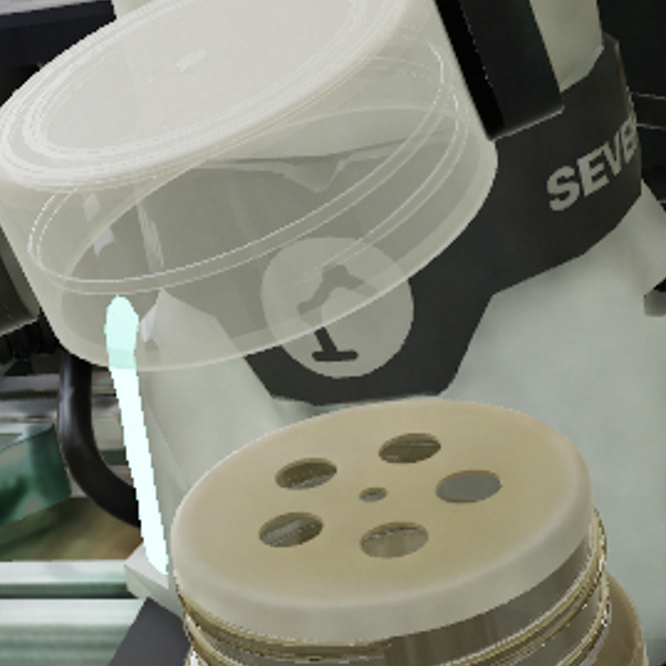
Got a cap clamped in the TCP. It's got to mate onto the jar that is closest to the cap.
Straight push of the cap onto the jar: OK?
Not yet. Tilt the cap's rear end 10° to the right and 6° further from the camera, pivoting on its lower end. Shift the cap 4 mm to the right and 6 mm nearer to the camera. Then slide it straight on.
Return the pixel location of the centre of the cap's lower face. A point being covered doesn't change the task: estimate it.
[266, 228]
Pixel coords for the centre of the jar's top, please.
[372, 492]
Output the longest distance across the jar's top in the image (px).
423 px
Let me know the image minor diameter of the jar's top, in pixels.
204 px
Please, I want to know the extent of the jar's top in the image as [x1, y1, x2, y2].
[169, 394, 589, 610]
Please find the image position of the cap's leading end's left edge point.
[51, 312]
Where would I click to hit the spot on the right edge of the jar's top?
[584, 449]
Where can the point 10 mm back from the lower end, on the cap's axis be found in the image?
[226, 137]
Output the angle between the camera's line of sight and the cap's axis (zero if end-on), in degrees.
65°
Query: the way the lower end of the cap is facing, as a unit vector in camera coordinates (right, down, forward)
[0.41, 0.82, 0.40]
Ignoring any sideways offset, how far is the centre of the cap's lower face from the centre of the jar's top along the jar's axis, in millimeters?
26 mm
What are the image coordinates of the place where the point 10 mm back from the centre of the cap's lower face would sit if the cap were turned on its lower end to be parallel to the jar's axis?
[243, 127]
